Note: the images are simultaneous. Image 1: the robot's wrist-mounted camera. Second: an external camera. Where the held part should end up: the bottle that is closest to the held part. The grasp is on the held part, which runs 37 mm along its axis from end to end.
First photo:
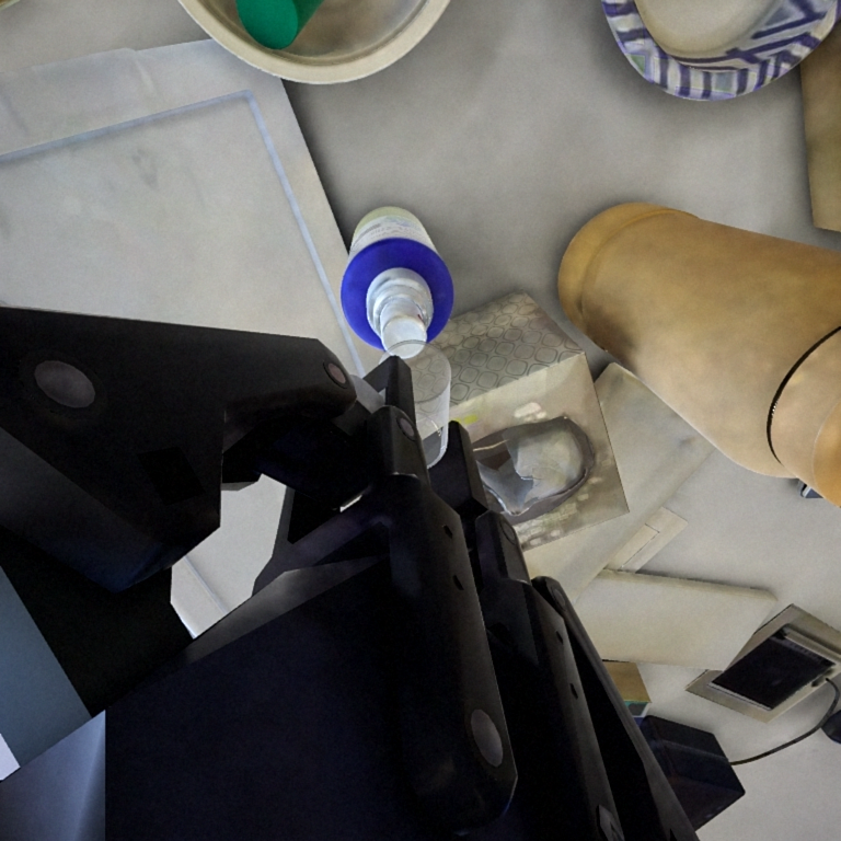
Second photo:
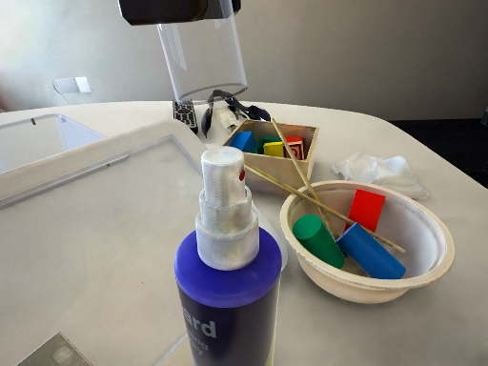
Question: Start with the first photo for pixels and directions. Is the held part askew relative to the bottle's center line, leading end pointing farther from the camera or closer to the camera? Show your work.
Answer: Leading end at [414, 372]
10 mm back along its center line: [412, 389]
If it were straight, that would be at [416, 385]
The difference has a component of 3.0 px farther from the camera
At about 3.04 px/mm, that's 3.0 / 3.04 = 1.0 mm
Its tail end leans asin(1.0 / 10) = 6° that way, so its leading end points closer to the camera
Answer: closer

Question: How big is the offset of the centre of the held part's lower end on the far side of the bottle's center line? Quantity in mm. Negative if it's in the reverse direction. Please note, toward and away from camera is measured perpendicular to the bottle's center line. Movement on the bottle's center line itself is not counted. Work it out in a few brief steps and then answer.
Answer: The first photo: leading end at [414, 372], bottle at [404, 338]
The second photo: leading end at [212, 94], bottle at [222, 154]
Let g be the gap along the axis, d the offset away from the first photo's camera, and s the offset to the right in the first photo
s ≈ 1.4 mm
In the first photo it looks 11.2 mm out along the axis: 0.33 g + 0.95 d - 0.01 s = 11.2
In the second photo it looks 19.2 mm out along the axis: 0.9 g - 0.27 d - 0.36 s = 19.2
Solving: g = 23.0 mm, d = 3.8 mm
Answer: 3.8

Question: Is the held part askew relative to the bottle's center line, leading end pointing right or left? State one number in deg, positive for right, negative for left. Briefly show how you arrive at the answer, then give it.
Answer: Leading end at [414, 372]
10 mm back along its center line: [412, 389]
If it were straight, that would be at [416, 385]
The difference has a component of 4.8 px left
At about 3.34 px/mm, that's 4.8 / 3.34 = 1.4 mm
Its tail end leans asin(1.4 / 10) = 8° that way, so its leading end points right
Answer: 8

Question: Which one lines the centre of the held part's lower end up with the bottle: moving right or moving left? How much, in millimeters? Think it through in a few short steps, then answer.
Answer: Leading end at [414, 372], bottle at [404, 338]
Gap along the axis ≈ 23.1 mm
Pushed straight on, it lands at [409, 347]
Its miss has a component of 3.9 px right
Scale that way ≈ 2.83 px/mm
Offset = 3.9 / 2.83 = 1.4 mm
Answer: 1.4 mm left
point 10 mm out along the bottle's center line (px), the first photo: [405, 347]
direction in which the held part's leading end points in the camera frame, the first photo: [0.05, -0.57, 0.82]
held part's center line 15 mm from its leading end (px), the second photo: [200, 43]
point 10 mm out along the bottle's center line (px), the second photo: [221, 128]
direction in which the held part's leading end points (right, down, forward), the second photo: [0.17, 0.86, 0.49]
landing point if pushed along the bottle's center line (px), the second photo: [216, 158]

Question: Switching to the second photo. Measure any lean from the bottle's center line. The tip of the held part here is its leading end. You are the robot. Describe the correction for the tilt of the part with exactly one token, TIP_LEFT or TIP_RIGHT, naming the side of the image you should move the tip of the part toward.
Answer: TIP_LEFT

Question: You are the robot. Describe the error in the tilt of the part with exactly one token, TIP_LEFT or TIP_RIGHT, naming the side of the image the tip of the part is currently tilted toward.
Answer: TIP_RIGHT
